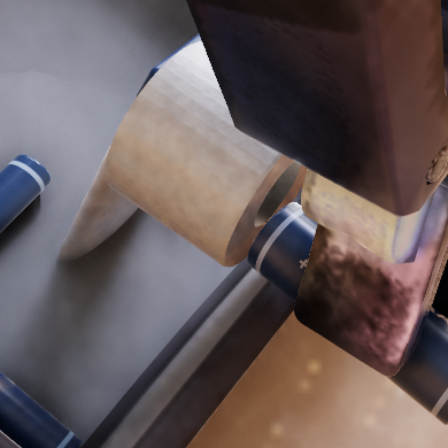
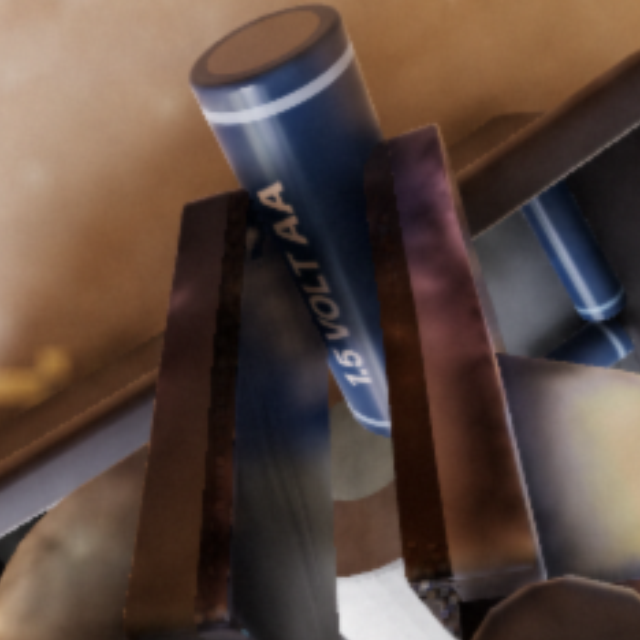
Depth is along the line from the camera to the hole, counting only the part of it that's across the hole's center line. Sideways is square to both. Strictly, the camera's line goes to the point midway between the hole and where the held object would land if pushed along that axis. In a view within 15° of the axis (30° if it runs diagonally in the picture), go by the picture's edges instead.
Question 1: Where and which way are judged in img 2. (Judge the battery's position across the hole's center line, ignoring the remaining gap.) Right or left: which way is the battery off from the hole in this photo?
It's off to the right.

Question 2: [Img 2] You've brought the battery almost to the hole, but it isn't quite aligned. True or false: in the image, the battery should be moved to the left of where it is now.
True

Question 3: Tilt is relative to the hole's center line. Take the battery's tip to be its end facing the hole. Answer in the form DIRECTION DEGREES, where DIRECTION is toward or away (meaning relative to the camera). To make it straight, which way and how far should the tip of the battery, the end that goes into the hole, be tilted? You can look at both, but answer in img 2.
toward 6

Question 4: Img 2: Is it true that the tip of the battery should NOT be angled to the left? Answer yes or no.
yes

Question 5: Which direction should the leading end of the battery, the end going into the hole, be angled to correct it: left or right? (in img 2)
right
